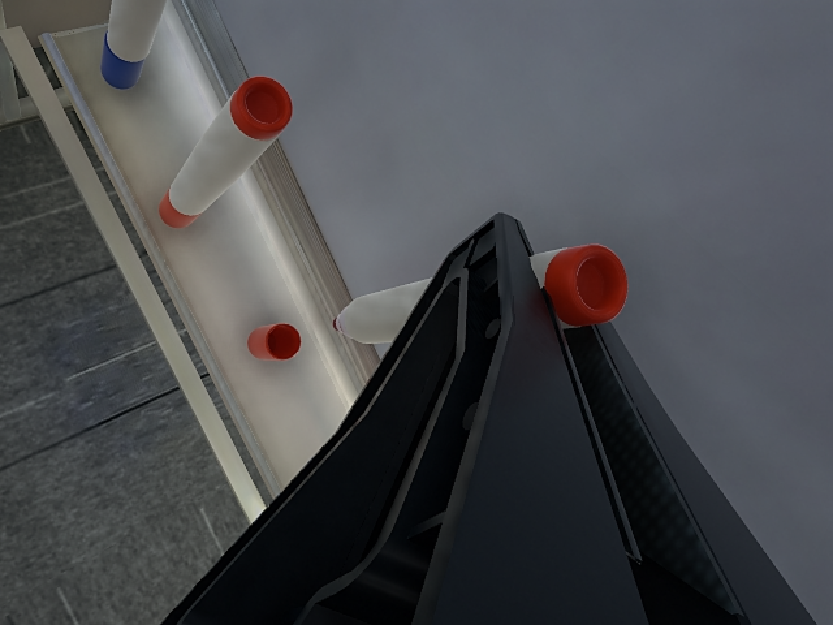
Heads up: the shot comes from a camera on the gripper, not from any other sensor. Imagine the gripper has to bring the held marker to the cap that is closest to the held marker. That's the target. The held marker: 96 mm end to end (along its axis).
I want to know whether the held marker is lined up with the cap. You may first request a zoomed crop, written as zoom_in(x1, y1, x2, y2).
zoom_in(210, 260, 370, 420)
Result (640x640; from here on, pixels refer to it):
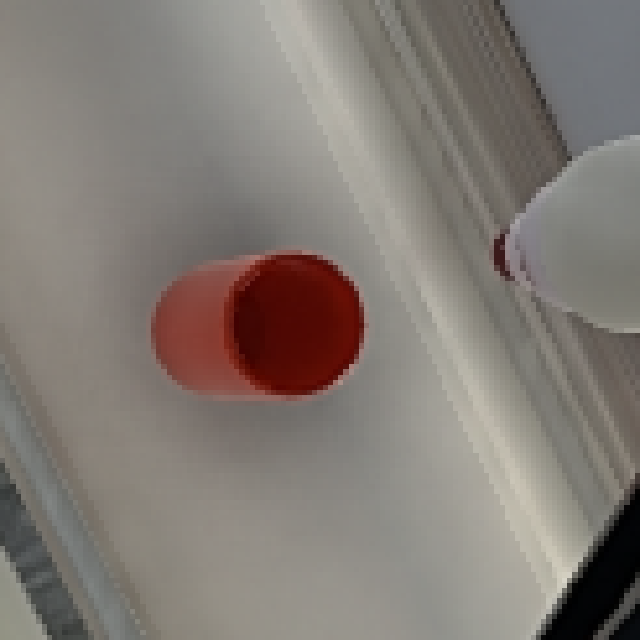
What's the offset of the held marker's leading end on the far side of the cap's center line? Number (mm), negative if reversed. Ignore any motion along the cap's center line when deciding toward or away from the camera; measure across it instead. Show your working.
Leading end at [504, 256], cap at [295, 324]
Gap along the axis ≈ 30.3 mm
Pushed straight in, it lands at [360, 271]
Its miss has a component of 69.1 px to the far side
Scale that way ≈ 13.47 px/mm
Offset = 69.1 / 13.47 = 5.1 mm
So: 5.1
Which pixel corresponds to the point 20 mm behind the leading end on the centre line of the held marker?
[626, 237]
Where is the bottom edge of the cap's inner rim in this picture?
[300, 386]
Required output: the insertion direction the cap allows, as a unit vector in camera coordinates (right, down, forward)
[-0.45, 0.05, 0.89]
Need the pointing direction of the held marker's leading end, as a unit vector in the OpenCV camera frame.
[-0.45, 0.07, 0.89]
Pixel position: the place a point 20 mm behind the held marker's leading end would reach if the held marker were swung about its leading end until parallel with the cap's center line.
[626, 243]
